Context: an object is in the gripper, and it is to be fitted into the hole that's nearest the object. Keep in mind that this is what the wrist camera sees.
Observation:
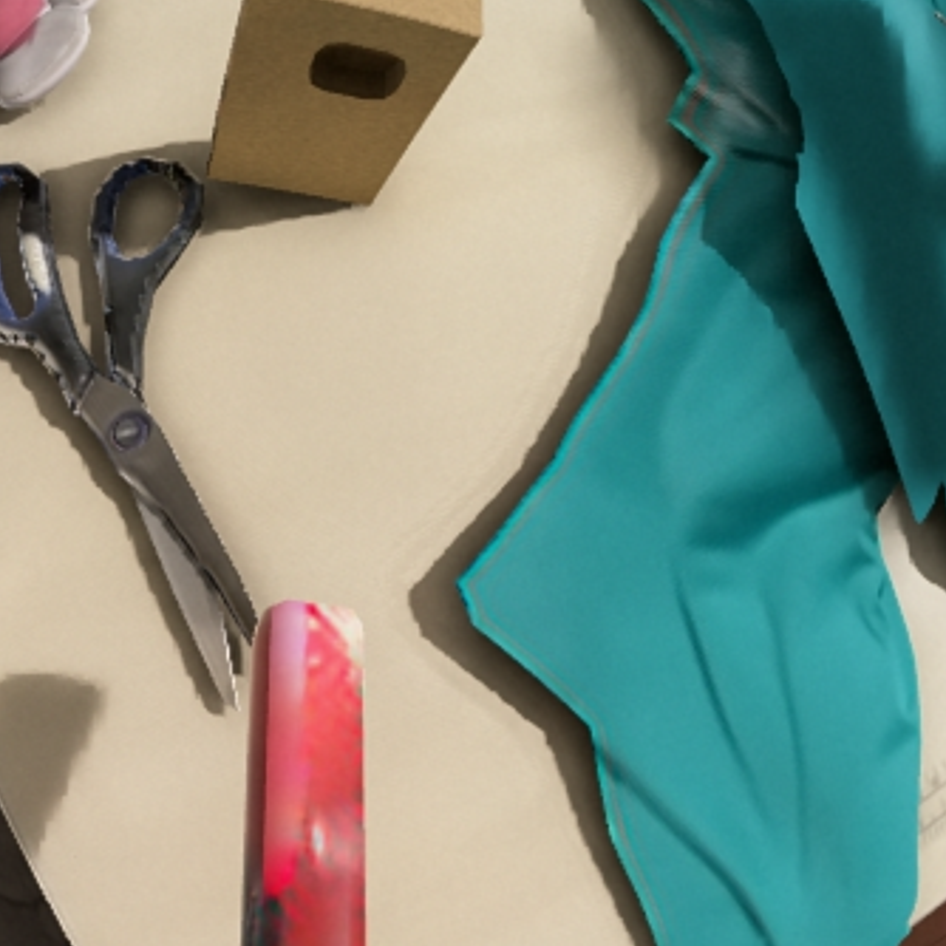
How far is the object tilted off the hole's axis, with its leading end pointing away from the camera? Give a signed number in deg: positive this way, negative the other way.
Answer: +26

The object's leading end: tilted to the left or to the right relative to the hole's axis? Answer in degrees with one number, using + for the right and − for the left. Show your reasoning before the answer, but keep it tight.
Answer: Leading end at (307, 614)
50 mm back along its center line: (304, 852)
If it were straight, that would be at (287, 848)
The difference has a component of 16.9 px to the right
At about 5.0 px/mm, that's 16.9 / 5.0 = 3.4 mm
Its rear end leans asin(3.4 / 50) = 4° that way, so its leading end points to the left
Answer: -4

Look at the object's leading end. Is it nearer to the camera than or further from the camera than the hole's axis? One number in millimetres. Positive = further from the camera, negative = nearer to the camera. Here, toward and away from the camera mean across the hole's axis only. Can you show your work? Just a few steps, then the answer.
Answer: Leading end at (307, 614), hole at (356, 72)
Gap along the axis ≈ 133.5 mm
Pushed straight in, it lands at (354, 80)
Its miss has a component of 7.7 px further from the camera
Scale that way ≈ 2.37 px/mm
Offset = 7.7 / 2.37 = 3.2 mm
Answer: +3.2
